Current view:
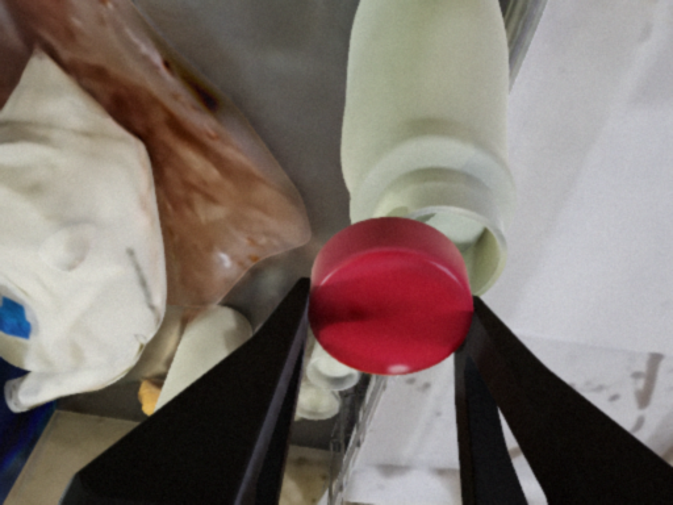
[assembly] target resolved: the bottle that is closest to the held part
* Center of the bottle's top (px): x=439, y=262
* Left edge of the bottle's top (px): x=372, y=267
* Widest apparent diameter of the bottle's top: 137 px
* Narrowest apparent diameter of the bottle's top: 103 px
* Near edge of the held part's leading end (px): x=380, y=216
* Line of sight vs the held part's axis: 37°
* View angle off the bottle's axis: 40°
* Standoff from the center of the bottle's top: 3.5 mm
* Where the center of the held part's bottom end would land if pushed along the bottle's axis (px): x=388, y=274
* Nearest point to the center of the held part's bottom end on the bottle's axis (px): x=440, y=271
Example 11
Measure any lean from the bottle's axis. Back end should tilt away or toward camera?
away
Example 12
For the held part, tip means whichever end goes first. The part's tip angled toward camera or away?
away
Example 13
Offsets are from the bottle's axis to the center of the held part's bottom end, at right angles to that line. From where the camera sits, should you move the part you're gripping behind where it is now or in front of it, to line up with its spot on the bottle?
In front
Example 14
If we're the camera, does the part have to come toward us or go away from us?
toward us
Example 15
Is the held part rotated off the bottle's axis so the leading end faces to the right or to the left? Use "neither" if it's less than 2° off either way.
neither
